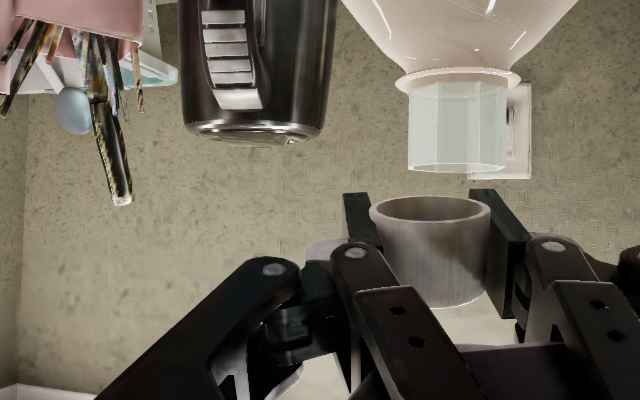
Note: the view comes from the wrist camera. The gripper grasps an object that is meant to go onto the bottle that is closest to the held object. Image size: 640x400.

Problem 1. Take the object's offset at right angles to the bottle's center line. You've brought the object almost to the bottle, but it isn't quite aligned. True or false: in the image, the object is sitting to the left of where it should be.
True

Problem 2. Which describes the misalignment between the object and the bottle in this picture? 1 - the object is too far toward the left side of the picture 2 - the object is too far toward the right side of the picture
1

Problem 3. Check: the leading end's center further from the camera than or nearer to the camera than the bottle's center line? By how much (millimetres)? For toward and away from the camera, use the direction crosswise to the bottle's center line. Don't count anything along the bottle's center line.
Can't tell exactly from this view: probably between 11.0 mm nearer and 0.0 mm. I'd look again from closer, or from another side.

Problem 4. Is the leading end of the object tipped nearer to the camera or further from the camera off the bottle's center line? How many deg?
15.6 degrees nearer

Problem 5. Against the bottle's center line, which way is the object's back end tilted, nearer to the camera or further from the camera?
further

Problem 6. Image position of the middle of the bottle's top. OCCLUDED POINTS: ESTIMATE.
(454, 168)

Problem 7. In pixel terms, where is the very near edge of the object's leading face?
(427, 222)

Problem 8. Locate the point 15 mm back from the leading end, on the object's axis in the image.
(428, 259)

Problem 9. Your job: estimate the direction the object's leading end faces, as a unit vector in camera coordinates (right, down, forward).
[-0.03, -0.97, -0.23]

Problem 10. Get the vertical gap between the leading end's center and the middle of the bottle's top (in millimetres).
10.6
